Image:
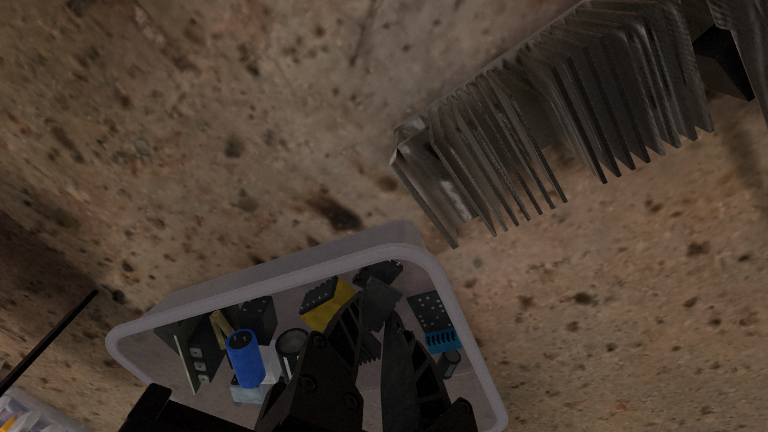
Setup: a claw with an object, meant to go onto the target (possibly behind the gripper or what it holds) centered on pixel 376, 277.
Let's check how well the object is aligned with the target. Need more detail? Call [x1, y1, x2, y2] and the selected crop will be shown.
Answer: [290, 220, 400, 330]
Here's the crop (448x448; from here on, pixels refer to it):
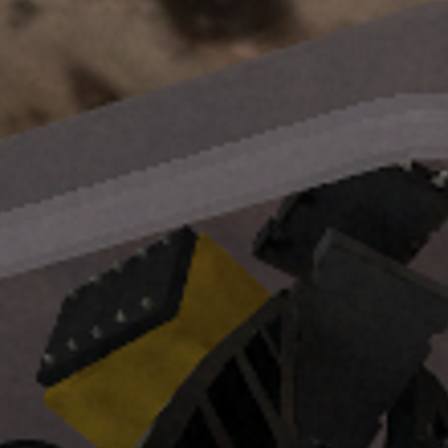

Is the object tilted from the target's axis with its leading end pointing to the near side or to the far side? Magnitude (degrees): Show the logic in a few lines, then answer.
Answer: If it were straight, the object would be seen about 47° from end-on
It's seen about 29° from end-on
Its back end leans 47 - 29 = 18° to the near side, so its leading end points to the far side
So: far side, 18 deg

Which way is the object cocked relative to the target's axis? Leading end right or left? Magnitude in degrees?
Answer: left, 9 deg

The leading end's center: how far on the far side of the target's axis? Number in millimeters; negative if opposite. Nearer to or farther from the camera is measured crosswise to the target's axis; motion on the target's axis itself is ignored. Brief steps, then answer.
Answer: Leading end at [343, 336], target at [353, 232]
Gap along the axis ≈ 18.2 mm
Pushed straight on, it lands at [354, 241]
Its miss has a component of 8.5 px to the far side
Scale that way ≈ 5.22 px/mm
Offset = 8.5 / 5.22 = 1.6 mm
So: 1.6

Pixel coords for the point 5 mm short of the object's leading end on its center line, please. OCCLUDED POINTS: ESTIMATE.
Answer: [346, 355]

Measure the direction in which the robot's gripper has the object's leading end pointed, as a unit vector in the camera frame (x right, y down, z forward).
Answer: [-0.12, -0.25, 0.96]

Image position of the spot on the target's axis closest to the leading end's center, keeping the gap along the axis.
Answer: [341, 327]

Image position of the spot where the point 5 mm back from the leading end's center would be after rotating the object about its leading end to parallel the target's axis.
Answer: [339, 364]
